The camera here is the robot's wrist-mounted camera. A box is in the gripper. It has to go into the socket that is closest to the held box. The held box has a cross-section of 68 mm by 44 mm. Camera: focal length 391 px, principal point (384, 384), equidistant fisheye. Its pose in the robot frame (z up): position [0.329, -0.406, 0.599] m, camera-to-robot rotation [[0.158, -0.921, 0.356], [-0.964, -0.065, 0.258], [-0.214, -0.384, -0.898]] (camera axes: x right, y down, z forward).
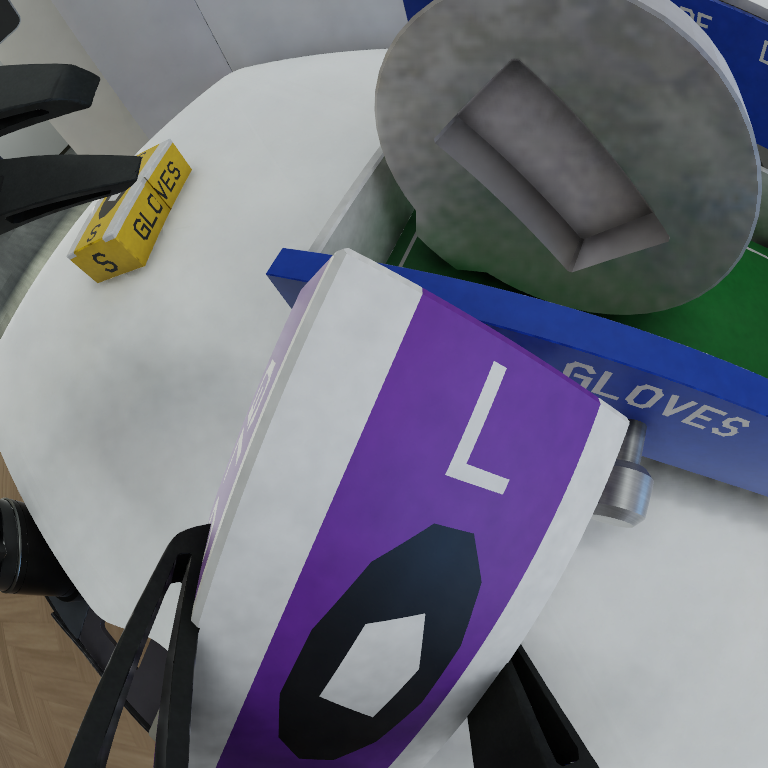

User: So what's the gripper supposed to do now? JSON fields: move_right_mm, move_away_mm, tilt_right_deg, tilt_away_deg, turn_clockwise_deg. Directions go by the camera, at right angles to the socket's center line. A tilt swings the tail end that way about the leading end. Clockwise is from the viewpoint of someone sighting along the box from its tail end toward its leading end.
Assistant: {"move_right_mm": 0.4, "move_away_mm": 4.0, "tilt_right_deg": -6, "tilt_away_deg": -13, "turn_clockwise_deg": -1}
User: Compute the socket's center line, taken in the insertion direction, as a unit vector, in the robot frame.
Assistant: [0.93, -0.38, 0.00]
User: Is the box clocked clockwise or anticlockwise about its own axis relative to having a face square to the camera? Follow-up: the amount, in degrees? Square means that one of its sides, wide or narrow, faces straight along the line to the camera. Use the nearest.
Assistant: 28 deg clockwise
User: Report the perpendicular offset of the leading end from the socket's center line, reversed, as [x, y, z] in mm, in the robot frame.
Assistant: [0.2, 0.6, -4.0]
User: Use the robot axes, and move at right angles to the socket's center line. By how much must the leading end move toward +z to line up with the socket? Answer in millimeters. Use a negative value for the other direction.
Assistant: -4.0
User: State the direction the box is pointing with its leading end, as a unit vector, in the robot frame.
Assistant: [0.92, -0.32, 0.24]
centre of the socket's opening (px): (552, 181)
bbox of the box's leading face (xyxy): [302, 241, 633, 420]
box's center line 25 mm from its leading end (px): (416, 456)
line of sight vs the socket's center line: 38 deg
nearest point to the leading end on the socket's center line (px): (462, 354)
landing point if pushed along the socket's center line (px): (555, 171)
